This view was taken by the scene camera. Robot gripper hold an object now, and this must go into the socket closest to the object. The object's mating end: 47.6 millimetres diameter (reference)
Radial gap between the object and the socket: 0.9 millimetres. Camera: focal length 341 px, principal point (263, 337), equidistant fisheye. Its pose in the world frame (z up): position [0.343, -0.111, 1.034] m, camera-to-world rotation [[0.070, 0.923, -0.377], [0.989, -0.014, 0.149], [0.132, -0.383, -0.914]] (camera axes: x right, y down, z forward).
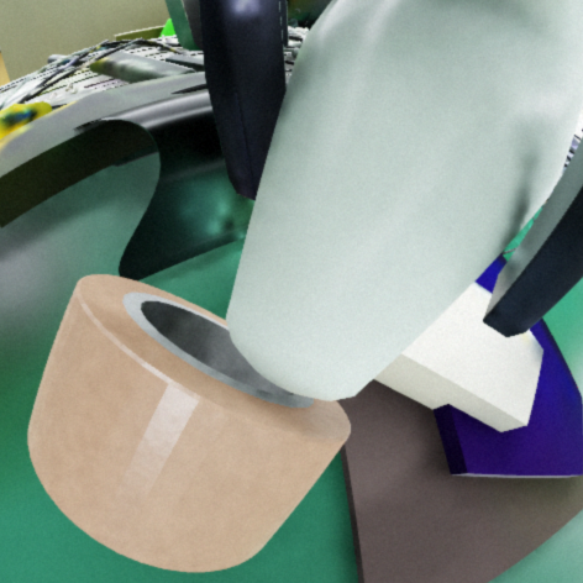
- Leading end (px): (274, 379)
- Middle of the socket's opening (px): (221, 344)
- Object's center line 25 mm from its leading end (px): (332, 286)
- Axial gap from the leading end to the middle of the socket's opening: 0.26 cm
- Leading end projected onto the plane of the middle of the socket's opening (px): (269, 389)
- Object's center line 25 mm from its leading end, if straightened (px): (330, 285)
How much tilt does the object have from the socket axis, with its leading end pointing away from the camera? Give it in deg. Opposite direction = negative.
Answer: 1
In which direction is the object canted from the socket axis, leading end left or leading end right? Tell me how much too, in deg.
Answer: 1 degree left
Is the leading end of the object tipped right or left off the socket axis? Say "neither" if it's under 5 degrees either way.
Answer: neither
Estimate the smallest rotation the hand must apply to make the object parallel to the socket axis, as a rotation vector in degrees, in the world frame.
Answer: [0, -1, 1]
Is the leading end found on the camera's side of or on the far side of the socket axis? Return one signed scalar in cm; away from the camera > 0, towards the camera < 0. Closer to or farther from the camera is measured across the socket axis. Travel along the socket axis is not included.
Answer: -1.60
